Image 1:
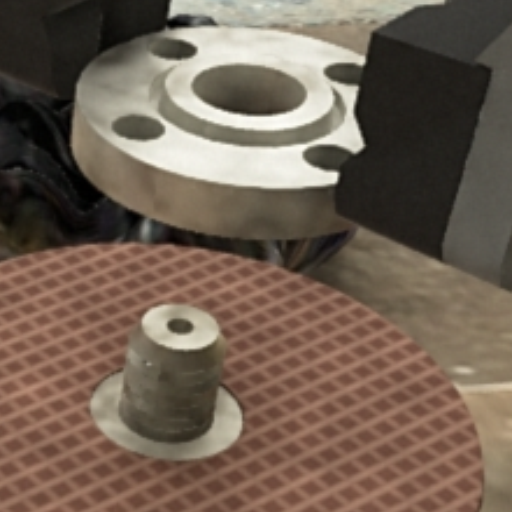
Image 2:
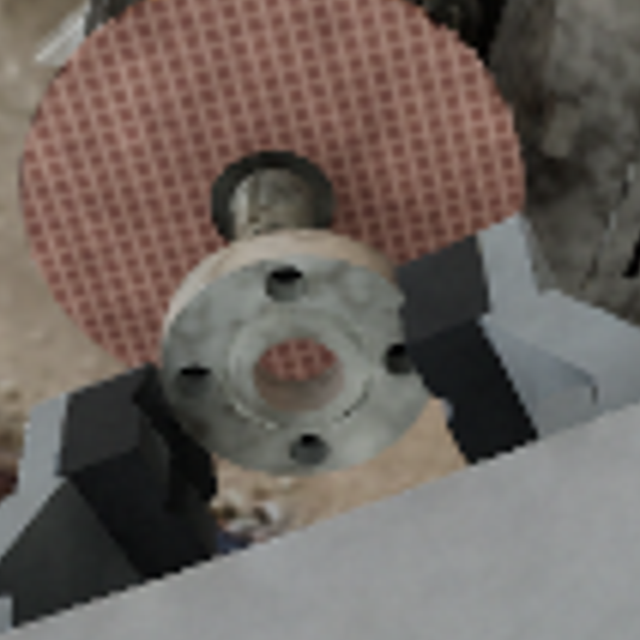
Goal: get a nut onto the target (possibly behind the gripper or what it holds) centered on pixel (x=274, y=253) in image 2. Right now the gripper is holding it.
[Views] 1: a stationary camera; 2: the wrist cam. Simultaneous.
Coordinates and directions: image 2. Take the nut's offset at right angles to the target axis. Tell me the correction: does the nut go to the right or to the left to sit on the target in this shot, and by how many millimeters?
To the left, 2.1 millimeters

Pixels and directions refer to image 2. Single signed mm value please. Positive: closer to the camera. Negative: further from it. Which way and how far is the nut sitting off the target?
1.6

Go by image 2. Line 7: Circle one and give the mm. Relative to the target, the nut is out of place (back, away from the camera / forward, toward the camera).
Forward, toward the camera, 1.6 mm

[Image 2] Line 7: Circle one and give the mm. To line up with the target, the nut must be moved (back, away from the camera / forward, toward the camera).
Back, away from the camera, 1.6 mm
